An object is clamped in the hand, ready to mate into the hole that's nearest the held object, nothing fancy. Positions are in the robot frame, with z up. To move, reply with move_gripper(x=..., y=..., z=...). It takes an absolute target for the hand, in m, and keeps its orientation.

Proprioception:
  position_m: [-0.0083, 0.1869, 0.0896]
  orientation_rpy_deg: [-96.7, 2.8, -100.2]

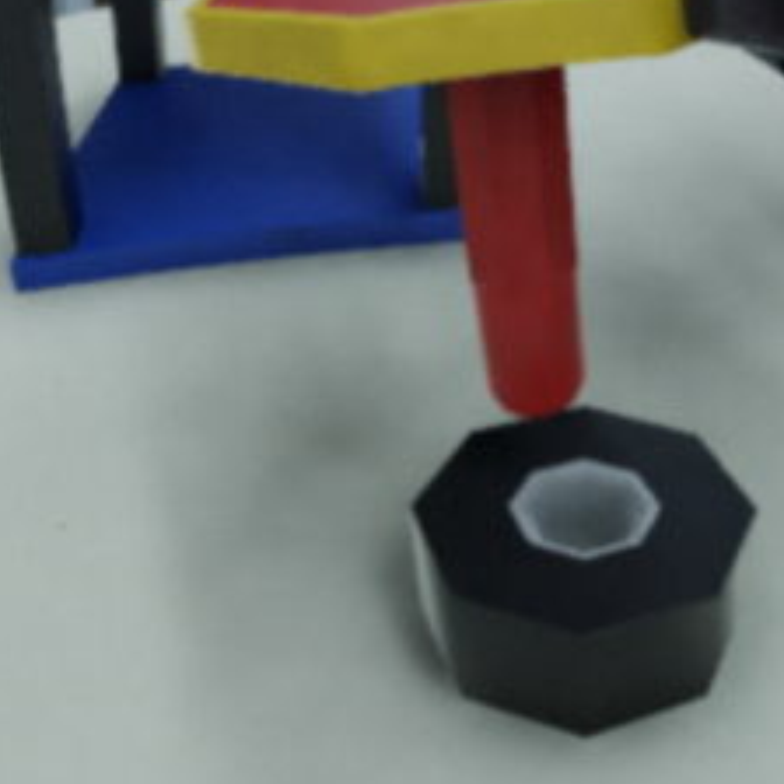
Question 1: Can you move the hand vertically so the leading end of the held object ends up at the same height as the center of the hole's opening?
move_gripper(x=-0.0083, y=0.1869, z=0.0756)

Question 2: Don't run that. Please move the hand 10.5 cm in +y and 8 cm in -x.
move_gripper(x=-0.0883, y=0.2919, z=0.0896)
